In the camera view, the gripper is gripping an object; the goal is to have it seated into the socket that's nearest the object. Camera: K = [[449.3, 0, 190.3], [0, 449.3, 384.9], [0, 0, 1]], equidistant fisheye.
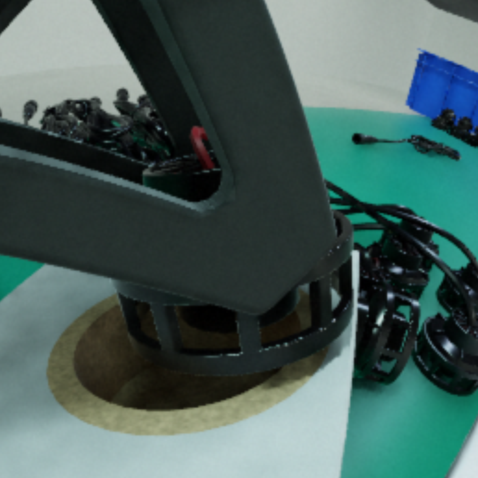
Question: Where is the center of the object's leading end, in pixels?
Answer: [239, 309]
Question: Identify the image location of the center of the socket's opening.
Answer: [184, 331]
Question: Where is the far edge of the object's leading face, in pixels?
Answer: [228, 268]
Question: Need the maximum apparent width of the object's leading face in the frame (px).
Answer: 225 px
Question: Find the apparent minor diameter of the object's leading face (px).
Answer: 107 px
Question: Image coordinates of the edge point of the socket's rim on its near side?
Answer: [188, 408]
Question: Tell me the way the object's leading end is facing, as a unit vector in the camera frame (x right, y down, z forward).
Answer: [0.19, 0.79, 0.58]
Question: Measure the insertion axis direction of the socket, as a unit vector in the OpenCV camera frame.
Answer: [0.15, 0.77, 0.62]
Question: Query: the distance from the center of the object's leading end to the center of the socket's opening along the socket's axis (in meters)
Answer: 0.0032 m
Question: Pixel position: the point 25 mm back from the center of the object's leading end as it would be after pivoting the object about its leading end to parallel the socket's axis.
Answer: [221, 164]
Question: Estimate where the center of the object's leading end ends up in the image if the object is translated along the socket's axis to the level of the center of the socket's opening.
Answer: [241, 325]
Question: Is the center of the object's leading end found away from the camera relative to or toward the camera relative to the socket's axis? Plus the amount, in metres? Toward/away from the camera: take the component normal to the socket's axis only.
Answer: Toward, 0.0006 m
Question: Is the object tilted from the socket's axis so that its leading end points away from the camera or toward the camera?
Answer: Toward
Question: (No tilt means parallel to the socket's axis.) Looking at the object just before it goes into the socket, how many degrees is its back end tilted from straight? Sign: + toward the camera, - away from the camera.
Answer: -3°
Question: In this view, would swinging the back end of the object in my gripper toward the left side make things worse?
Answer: Yes
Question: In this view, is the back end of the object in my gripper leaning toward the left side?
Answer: Yes
